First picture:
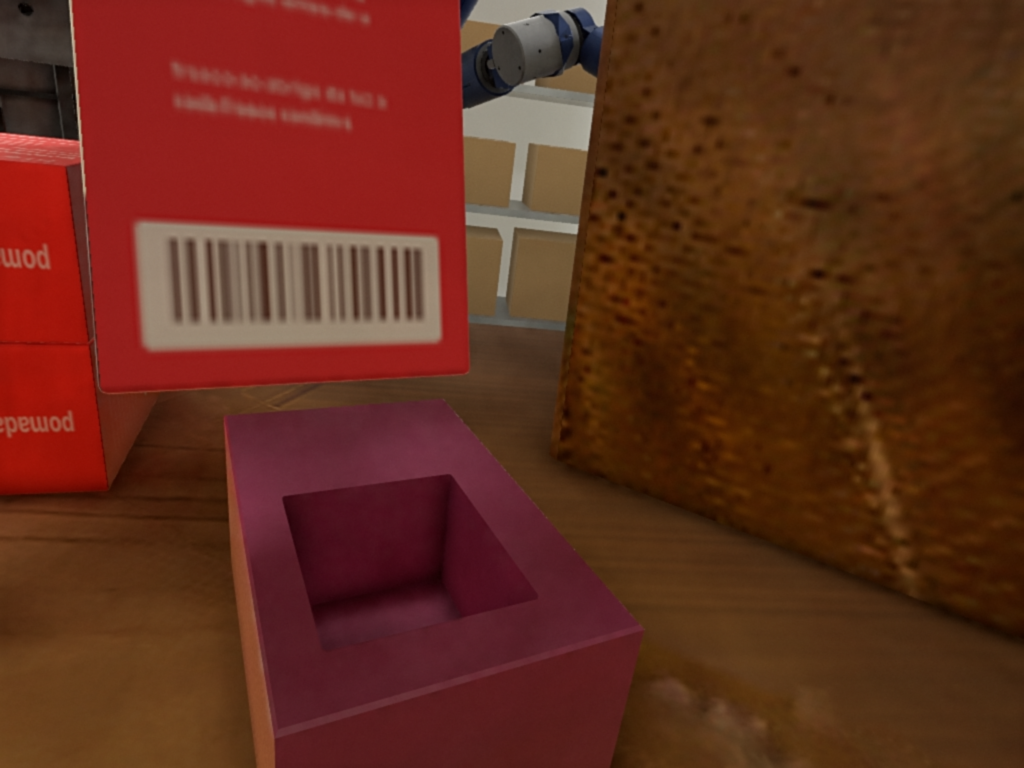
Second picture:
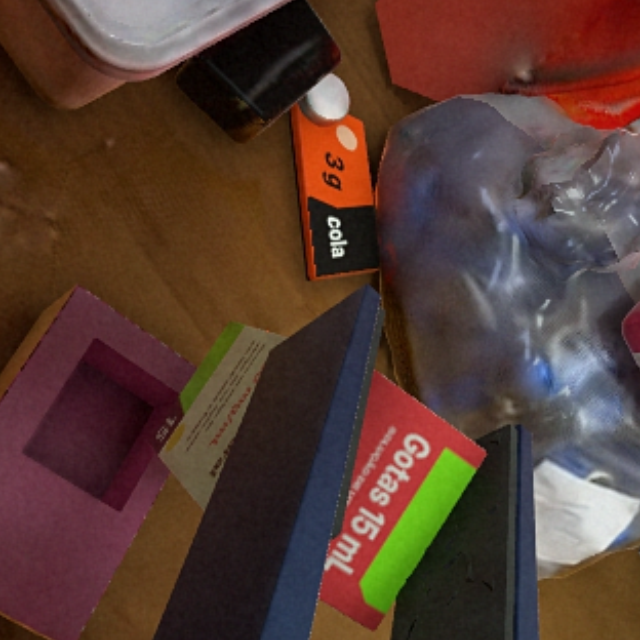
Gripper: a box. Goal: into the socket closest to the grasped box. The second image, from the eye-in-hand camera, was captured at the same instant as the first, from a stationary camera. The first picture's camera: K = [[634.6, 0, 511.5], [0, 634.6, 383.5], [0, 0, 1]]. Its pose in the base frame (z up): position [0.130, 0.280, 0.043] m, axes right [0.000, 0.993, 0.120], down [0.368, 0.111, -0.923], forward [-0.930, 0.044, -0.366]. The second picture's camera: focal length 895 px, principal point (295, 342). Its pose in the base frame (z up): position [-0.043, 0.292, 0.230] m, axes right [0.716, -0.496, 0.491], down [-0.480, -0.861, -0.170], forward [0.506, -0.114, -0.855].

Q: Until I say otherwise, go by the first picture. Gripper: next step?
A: Tilt the box's rear end 4.1° to the right and 18.4° toward the viewer, pivoting on its leading end. Shift the box 0.017 m to the right and 0.017 m away from the viewer. Then push it straight in.

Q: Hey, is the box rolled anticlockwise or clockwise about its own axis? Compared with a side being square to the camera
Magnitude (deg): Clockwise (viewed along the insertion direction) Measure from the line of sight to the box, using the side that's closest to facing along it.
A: Anticlockwise, 7.4°
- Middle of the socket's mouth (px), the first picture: (400, 543)
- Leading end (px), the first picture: (279, 373)
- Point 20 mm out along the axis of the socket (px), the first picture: (407, 440)
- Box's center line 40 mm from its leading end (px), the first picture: (261, 27)
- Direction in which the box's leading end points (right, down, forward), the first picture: [0.02, 1.00, 0.08]
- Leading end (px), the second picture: (237, 413)
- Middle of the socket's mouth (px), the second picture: (107, 424)
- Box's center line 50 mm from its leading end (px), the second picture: (298, 453)
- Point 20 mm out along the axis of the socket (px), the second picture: (130, 417)
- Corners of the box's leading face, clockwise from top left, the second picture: (230, 319), (324, 386), (245, 505), (146, 442)
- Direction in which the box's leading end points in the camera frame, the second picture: [-0.32, -0.10, 0.94]
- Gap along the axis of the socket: 0.038 m
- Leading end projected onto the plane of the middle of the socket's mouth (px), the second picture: (184, 426)
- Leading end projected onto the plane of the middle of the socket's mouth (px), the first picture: (283, 619)

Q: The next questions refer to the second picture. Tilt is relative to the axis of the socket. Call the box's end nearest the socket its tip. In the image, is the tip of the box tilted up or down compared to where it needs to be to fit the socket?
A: up

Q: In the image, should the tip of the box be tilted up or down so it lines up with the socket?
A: down

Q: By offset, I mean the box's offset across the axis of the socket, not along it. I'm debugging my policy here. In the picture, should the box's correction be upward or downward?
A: Upward

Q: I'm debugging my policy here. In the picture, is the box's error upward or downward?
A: Downward
